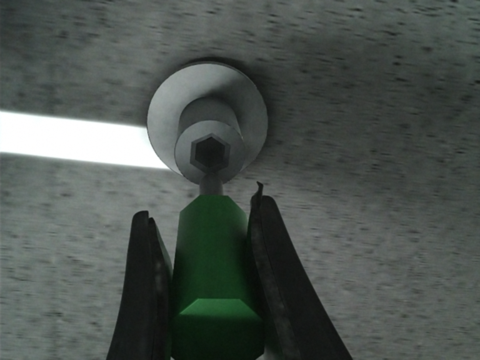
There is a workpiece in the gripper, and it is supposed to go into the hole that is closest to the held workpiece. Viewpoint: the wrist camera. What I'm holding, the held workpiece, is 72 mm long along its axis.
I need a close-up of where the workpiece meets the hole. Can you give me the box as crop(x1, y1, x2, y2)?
crop(130, 100, 270, 240)
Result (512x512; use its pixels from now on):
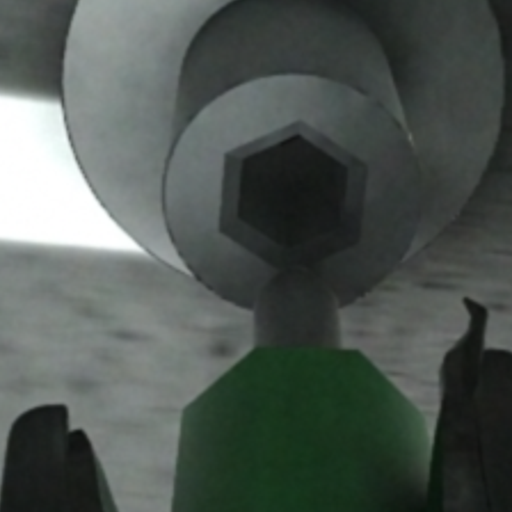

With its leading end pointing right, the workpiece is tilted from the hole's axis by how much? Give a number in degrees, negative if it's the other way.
0.5
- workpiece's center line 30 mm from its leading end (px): (301, 441)
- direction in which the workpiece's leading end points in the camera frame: [-0.08, -0.37, 0.93]
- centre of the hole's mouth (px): (293, 198)
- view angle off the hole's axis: 18.8°
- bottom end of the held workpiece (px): (295, 280)
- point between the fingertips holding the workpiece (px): (293, 419)
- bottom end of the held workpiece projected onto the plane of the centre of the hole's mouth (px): (294, 277)

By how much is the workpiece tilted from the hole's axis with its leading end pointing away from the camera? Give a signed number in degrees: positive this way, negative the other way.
0.2

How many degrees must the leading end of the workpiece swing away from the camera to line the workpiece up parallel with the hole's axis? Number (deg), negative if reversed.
-0.2
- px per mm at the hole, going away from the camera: 11.3

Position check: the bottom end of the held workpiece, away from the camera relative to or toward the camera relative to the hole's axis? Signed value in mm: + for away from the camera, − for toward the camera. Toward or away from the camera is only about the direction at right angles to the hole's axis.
7

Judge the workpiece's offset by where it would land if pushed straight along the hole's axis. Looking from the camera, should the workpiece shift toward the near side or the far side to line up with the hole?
Near side
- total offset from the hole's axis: 7 mm
